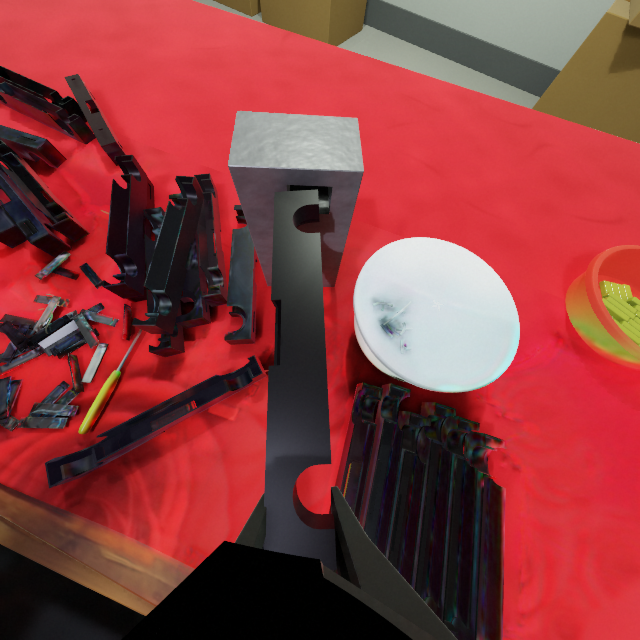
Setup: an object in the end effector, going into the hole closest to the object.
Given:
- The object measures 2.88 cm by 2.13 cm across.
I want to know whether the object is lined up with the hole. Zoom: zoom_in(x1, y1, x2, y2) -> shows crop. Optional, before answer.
zoom_in(190, 90, 430, 330)
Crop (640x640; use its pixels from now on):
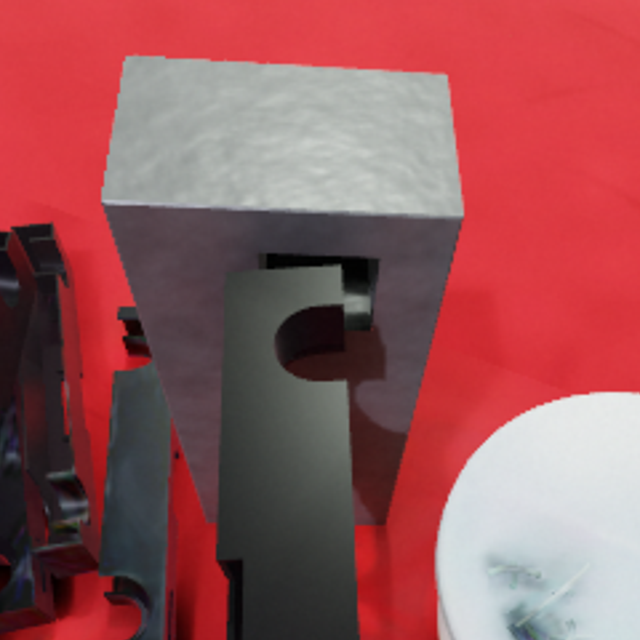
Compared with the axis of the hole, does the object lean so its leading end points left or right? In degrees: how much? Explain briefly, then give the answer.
Leading end at (288,303)
50 mm back along its center line: (290,466)
If it were straight, that would be at (285,465)
The difference has a component of 4.8 px right
At about 4.24 px/mm, that's 4.8 / 4.24 = 1.1 mm
Its tail end leans asin(1.1 / 50) = 1° that way, so its leading end points left
Answer: Left, 1°
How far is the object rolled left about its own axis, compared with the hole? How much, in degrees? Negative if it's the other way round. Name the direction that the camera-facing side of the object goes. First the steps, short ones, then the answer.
Across its leading end, its midline runs from (234,306) to (343,300)
Matched to the hole, that would run from (233,302) to (342,304)
So it's rolled about 5° left
Answer: +5
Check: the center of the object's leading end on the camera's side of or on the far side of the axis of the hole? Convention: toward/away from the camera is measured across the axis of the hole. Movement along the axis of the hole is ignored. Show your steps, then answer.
Leading end at (288,303), hole at (318,295)
Gap along the axis ≈ 11.4 mm
Pushed straight in, it lands at (289,271)
Its miss has a component of 22.1 px towards the camera
Scale that way ≈ 3.09 px/mm
Offset = 22.1 / 3.09 = 7.2 mm
Answer: Camera's side
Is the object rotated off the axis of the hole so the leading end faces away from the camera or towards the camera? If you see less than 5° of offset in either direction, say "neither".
neither
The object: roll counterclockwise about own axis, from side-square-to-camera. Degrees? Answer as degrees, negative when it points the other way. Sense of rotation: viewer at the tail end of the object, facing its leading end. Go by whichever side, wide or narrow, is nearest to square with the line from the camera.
+6
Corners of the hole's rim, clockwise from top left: (257,252), (380,257), (371,331), (263,327)
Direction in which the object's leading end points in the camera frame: [-0.04, -0.94, 0.33]
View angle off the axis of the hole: 42°
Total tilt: 2°
